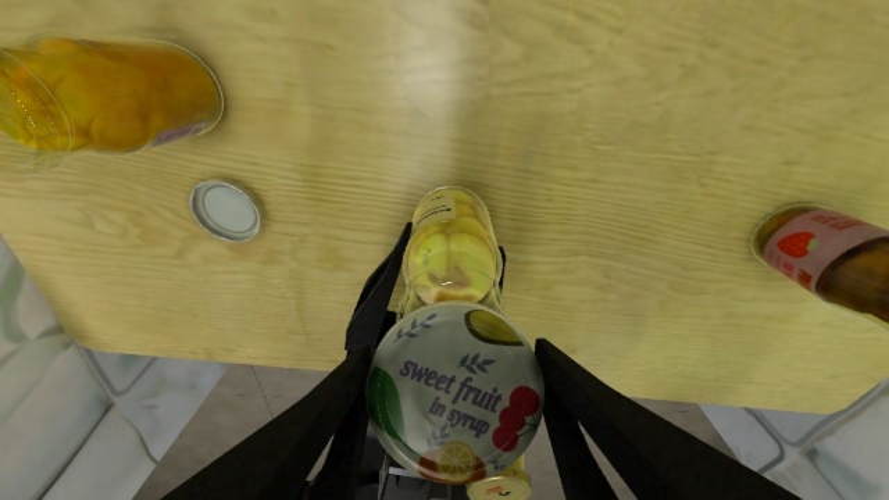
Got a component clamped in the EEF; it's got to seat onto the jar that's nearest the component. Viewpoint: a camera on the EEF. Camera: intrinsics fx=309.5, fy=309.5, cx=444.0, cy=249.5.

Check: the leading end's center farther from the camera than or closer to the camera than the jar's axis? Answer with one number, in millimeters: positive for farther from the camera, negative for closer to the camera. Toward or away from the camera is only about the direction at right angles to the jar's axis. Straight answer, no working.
-11.6

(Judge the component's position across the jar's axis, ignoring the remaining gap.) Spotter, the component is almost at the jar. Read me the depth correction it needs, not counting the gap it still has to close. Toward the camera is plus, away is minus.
-11.6 mm

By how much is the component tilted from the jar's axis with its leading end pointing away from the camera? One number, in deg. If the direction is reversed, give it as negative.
31

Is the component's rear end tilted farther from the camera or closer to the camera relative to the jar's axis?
closer

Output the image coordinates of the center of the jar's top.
(452, 327)

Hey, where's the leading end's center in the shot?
(454, 384)

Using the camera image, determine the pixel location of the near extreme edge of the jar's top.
(452, 281)

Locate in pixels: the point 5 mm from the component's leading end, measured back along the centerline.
(454, 391)

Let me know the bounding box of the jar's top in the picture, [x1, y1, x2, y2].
[396, 281, 509, 364]

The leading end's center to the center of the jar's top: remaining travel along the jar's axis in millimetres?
39.5 mm

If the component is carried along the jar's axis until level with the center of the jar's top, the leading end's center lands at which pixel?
(453, 308)
